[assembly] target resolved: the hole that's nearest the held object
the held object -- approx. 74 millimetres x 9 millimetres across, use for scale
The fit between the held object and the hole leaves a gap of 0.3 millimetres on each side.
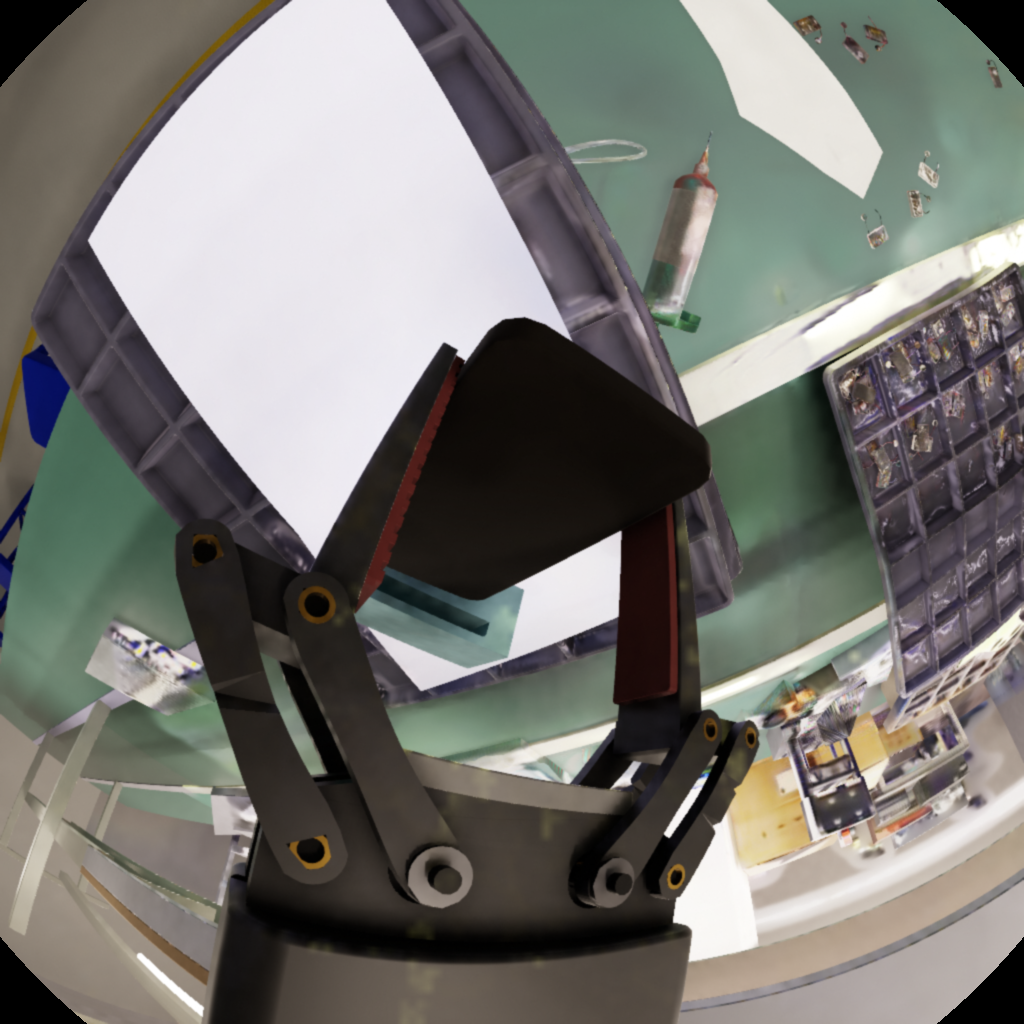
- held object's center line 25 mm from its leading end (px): (433, 556)
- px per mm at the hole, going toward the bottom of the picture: 1.8
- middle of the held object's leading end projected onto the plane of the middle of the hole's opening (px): (409, 577)
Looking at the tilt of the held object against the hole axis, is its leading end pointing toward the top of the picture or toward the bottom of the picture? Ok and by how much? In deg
1° up
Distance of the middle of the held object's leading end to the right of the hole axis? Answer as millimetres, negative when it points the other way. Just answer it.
-11.4
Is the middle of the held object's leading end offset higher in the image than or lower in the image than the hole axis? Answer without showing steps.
higher
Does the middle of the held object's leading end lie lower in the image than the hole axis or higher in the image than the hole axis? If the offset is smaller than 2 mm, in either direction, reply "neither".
higher
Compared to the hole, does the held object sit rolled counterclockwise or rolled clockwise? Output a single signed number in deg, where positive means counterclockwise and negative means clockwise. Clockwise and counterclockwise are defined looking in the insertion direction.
3
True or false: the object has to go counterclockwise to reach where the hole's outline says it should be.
False.
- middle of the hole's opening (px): (427, 603)
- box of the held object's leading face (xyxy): [355, 538, 472, 601]
